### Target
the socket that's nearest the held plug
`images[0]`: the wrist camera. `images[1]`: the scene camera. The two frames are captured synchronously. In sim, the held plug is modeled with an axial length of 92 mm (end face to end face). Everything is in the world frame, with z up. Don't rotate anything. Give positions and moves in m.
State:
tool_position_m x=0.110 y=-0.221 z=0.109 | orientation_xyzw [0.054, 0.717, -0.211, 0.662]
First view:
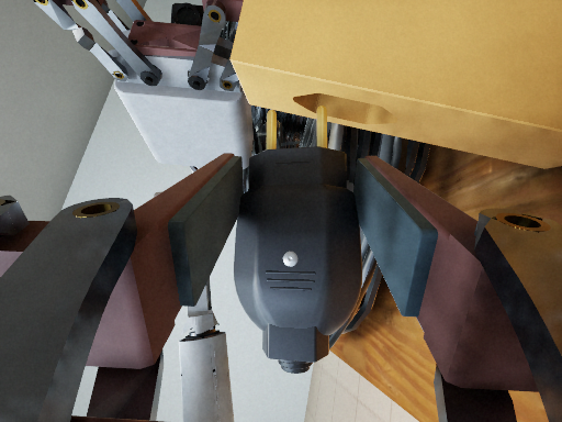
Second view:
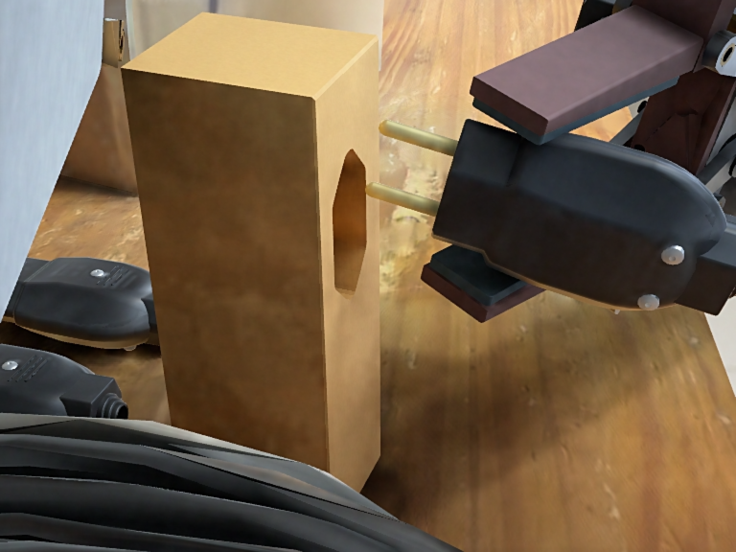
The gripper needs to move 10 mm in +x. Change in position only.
x=0.010 y=0.000 z=0.000
